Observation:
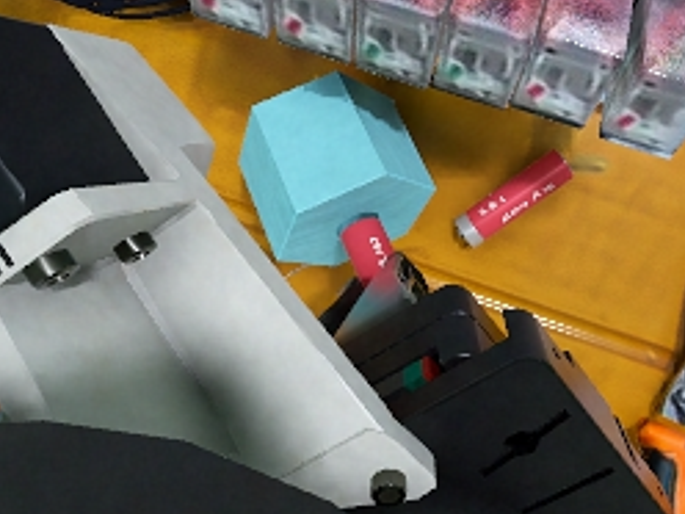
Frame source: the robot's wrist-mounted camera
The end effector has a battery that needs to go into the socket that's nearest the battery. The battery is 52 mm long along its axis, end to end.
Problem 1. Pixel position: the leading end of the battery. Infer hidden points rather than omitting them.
[359, 227]

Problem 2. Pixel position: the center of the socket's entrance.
[358, 225]

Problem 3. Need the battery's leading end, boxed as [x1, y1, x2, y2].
[339, 215, 379, 239]

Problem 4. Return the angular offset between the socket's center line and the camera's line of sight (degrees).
65

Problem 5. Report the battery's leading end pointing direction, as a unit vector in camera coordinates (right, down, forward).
[-0.43, -0.85, 0.31]

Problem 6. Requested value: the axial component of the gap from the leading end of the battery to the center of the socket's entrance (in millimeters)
5

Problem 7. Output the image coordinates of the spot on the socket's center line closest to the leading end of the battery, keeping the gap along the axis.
[363, 237]

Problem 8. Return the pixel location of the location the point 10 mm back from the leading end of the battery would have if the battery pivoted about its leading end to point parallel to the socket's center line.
[371, 253]

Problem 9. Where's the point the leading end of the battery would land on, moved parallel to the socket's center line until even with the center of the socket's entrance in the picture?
[353, 214]

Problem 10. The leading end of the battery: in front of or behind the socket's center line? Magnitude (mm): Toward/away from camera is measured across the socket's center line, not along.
Can't tell exactly from this view: probably between 12 mm in front and 2 mm in front. A closer look or another angle would help.
